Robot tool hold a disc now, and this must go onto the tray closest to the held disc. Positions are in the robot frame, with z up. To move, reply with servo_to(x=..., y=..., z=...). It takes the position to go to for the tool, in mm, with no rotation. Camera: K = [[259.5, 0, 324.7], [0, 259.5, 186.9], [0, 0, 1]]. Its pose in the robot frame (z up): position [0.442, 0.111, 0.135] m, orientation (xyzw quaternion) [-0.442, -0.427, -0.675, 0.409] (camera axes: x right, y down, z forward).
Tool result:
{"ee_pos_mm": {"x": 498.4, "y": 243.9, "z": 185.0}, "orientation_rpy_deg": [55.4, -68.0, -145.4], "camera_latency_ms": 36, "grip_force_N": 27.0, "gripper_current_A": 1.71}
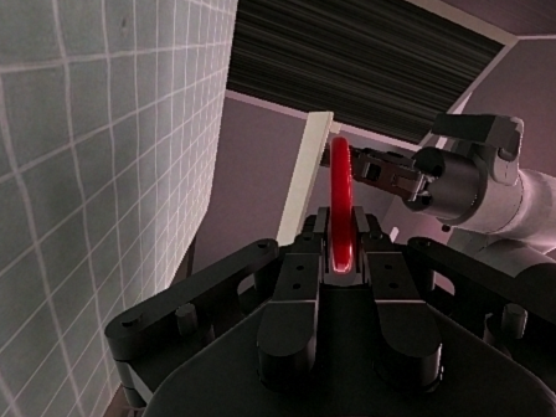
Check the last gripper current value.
1.71 A
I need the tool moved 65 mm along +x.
servo_to(x=563.4, y=243.9, z=185.0)
